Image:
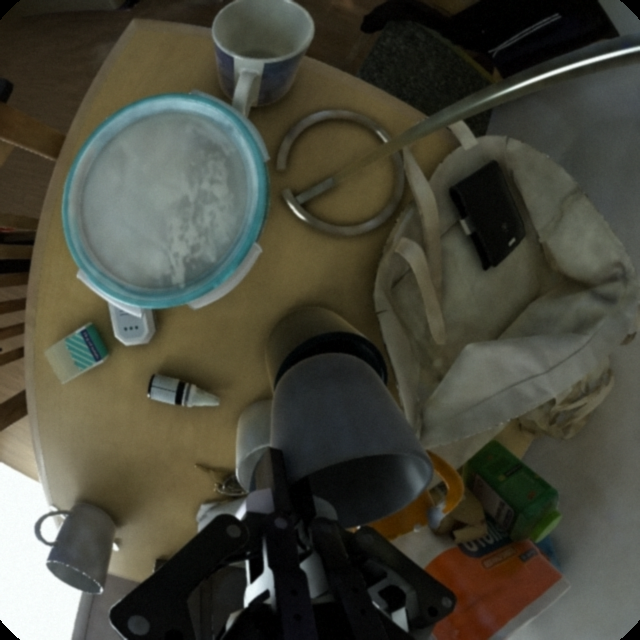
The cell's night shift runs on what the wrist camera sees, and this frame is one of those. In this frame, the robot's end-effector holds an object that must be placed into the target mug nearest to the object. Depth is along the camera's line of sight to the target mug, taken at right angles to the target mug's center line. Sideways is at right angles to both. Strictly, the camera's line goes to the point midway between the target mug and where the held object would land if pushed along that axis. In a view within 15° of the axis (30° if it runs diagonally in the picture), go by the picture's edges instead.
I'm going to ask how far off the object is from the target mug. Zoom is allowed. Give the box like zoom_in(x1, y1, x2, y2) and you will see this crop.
zoom_in(200, 240, 470, 510)
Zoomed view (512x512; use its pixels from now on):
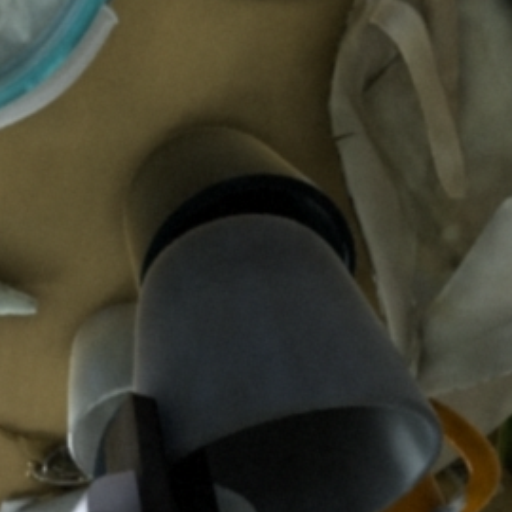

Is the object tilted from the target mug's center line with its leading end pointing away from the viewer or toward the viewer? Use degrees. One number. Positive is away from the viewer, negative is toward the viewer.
-11

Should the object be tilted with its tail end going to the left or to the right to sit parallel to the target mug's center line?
right

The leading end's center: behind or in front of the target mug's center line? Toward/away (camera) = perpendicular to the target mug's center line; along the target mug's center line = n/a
in front

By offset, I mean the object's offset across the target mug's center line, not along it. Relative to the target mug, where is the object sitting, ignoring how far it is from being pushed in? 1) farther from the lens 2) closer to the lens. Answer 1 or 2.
2
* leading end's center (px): (240, 294)
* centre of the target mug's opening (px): (254, 284)
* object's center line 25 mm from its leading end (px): (254, 342)
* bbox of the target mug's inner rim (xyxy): [152, 188, 348, 367]
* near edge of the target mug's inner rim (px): (208, 201)
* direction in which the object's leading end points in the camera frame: [-0.17, -0.48, 0.86]
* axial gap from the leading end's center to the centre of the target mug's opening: 20.3 mm
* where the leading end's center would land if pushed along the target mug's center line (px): (227, 270)
